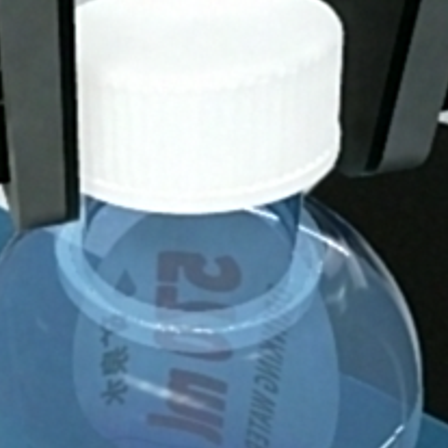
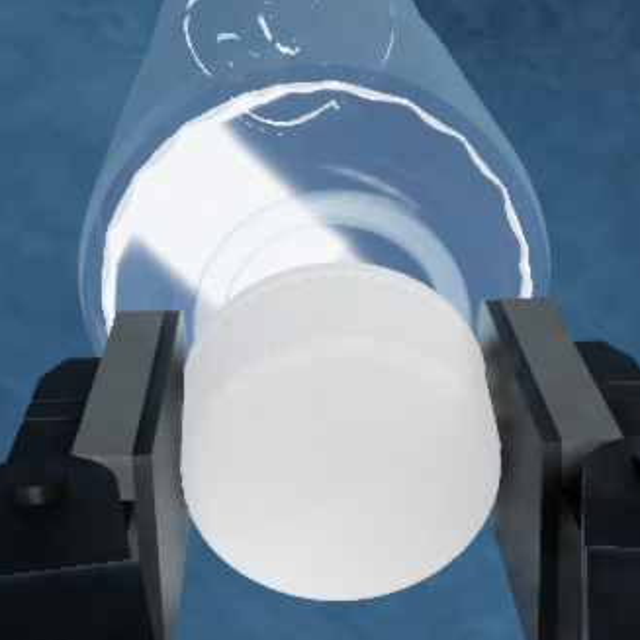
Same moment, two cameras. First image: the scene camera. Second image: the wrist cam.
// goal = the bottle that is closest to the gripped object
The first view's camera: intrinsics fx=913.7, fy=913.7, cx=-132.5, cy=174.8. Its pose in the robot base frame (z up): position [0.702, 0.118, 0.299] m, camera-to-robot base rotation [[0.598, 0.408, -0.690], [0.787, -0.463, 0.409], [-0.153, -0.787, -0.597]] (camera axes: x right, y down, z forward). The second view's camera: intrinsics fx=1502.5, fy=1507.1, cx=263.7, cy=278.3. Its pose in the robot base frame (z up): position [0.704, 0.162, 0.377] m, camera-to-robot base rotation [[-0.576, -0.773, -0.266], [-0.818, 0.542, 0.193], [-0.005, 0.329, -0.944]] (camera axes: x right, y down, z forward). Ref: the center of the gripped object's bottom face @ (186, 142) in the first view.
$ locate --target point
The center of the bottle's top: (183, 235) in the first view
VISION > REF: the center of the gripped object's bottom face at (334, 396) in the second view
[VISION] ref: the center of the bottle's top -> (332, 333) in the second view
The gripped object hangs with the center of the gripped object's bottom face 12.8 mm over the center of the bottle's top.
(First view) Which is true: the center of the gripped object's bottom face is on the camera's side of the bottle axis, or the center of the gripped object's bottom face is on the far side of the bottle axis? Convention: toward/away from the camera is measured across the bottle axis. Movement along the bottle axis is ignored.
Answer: far side

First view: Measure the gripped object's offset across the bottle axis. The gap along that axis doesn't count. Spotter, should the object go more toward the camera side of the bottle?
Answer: Yes

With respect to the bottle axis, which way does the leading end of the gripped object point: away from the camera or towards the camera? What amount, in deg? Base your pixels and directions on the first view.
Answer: towards, 8 degrees

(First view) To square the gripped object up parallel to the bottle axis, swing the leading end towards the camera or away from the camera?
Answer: away

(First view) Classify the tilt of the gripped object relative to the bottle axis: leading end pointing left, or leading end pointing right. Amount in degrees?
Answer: right, 4 degrees

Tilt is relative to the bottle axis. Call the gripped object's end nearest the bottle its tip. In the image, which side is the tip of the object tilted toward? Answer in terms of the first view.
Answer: Right

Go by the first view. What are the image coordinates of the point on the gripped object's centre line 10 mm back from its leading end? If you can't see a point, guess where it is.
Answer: (185, 63)

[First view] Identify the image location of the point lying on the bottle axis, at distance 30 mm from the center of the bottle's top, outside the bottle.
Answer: (199, 20)

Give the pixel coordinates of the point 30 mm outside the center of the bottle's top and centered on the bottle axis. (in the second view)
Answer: (344, 450)

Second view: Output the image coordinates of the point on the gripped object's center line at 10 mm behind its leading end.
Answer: (339, 451)

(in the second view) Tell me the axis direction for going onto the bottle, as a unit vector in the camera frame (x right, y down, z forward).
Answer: [0.01, -0.33, 0.94]

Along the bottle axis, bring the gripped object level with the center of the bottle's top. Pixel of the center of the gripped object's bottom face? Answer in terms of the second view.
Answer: (329, 350)

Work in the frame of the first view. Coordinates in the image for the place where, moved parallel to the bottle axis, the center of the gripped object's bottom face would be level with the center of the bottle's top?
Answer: (180, 224)

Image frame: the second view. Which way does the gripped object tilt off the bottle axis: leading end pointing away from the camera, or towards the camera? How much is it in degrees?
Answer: towards, 9 degrees

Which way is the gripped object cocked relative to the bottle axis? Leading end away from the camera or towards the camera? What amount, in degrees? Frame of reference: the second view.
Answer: towards, 9 degrees
